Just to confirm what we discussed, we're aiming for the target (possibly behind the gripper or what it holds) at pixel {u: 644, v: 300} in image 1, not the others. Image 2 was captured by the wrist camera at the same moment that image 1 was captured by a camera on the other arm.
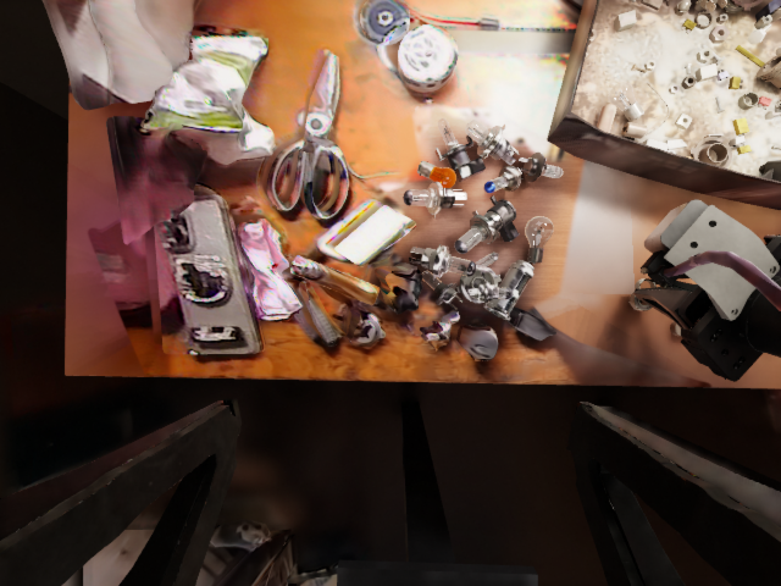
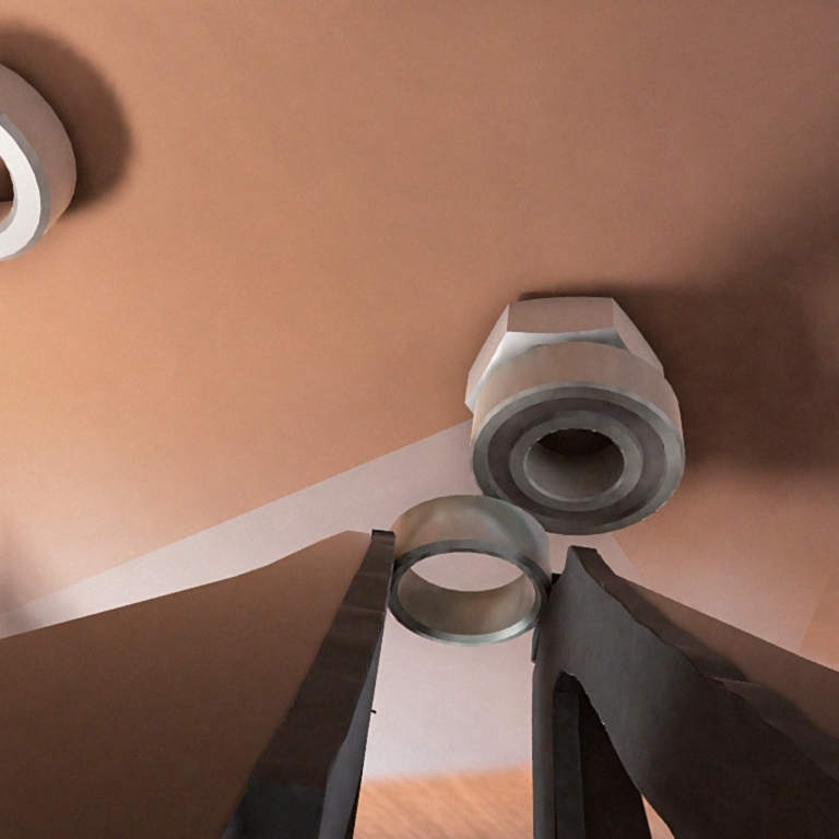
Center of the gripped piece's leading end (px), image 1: [643, 287]
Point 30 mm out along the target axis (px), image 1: [666, 299]
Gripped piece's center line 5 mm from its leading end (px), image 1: [646, 287]
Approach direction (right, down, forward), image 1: [0.02, 0.05, 1.00]
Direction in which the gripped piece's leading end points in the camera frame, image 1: [0.08, 0.00, 1.00]
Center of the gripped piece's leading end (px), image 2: [467, 546]
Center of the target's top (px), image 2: [574, 467]
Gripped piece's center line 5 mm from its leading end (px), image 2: [466, 584]
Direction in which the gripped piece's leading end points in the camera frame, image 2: [0.07, -0.67, 0.74]
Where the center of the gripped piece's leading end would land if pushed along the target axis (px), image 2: [470, 526]
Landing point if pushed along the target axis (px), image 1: [641, 287]
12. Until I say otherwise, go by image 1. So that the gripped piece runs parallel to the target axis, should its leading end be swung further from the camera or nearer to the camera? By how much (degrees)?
3.7 deg nearer
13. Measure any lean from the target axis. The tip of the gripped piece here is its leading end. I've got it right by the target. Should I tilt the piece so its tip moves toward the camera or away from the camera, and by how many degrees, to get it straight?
Tip toward the camera, 3.7°
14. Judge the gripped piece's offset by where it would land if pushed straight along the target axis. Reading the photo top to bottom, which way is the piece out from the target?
Toward the top
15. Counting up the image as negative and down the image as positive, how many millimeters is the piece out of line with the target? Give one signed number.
-14.4 mm
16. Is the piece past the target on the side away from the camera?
No
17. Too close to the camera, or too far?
Too close.
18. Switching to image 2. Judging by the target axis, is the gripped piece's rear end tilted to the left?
No
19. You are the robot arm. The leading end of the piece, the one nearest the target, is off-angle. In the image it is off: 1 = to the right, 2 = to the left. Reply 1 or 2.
2
